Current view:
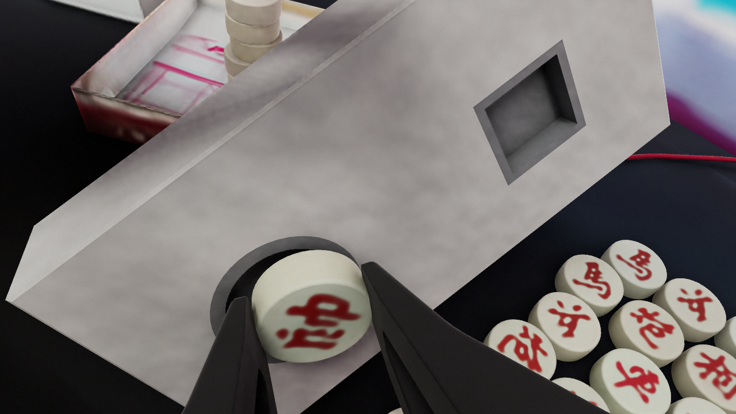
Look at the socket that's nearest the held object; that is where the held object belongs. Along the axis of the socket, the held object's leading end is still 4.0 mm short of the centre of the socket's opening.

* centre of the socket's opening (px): (290, 303)
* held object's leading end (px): (308, 291)
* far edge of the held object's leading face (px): (323, 324)
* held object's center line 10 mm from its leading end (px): (316, 323)
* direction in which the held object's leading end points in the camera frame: [-0.27, -0.57, 0.77]
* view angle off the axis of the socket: 41°
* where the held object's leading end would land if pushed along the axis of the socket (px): (304, 281)
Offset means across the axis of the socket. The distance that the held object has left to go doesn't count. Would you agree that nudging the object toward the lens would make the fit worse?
Yes
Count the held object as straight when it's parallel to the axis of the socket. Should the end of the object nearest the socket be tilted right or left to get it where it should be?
left
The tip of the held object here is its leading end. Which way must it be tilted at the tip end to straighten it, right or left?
left
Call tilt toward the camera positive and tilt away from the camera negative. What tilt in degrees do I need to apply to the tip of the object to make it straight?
-6°
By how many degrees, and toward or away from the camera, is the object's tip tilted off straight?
6 degrees, toward the camera.
